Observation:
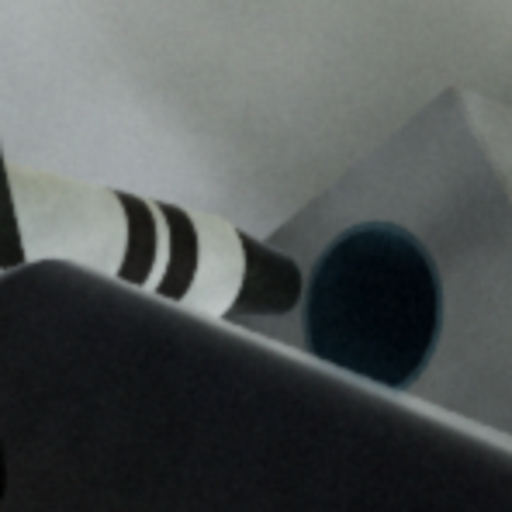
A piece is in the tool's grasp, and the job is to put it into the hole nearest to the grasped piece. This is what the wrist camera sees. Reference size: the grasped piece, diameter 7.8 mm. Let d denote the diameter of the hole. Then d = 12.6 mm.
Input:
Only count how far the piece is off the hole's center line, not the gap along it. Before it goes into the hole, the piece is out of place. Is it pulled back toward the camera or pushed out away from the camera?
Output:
Pushed out

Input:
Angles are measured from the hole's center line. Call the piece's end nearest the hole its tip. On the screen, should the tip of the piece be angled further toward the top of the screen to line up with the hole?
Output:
No
